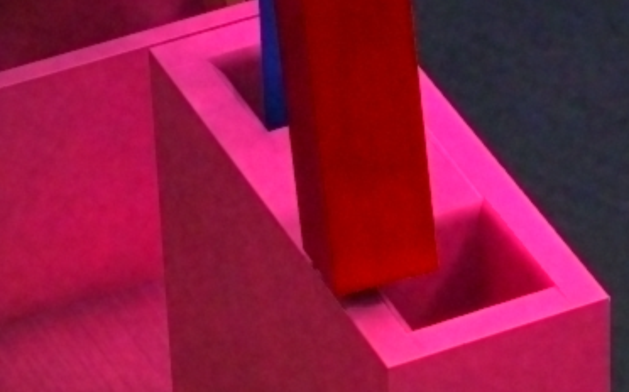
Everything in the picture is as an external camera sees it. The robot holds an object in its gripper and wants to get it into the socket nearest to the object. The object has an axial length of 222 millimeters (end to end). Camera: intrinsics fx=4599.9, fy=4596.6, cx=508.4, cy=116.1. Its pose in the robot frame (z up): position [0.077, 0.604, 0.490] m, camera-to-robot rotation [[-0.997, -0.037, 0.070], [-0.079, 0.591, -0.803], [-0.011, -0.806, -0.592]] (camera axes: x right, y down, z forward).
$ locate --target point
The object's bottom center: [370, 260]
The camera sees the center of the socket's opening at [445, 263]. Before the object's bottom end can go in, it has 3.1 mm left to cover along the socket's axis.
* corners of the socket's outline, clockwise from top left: [341, 242], [482, 199], [551, 284], [408, 330]
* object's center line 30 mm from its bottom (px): [349, 68]
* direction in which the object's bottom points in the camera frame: [0.08, 0.88, 0.47]
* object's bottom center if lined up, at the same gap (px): [445, 245]
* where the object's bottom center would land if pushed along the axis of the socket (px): [371, 277]

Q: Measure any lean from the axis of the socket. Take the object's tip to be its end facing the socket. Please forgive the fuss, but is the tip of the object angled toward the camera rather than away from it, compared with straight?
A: Yes

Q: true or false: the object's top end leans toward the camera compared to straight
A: false

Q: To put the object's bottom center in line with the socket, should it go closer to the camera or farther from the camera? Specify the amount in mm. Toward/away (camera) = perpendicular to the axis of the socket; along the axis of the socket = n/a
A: farther, 2.7 mm

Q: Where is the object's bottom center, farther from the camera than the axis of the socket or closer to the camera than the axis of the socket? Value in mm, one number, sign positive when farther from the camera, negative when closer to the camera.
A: -2.7

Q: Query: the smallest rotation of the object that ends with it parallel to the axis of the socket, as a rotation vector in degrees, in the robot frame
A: [-8, -5, 0]

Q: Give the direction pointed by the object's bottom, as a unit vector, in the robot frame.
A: [-0.08, 0.14, -0.99]

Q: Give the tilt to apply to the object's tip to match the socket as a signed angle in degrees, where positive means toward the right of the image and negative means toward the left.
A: -4°

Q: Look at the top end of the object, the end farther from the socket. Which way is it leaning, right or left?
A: Left

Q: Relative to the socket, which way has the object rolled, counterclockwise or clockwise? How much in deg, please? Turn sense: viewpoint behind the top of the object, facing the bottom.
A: clockwise, 5 degrees

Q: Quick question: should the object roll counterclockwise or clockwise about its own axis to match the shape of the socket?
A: counterclockwise

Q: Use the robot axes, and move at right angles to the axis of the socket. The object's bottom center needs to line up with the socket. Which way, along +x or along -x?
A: -x
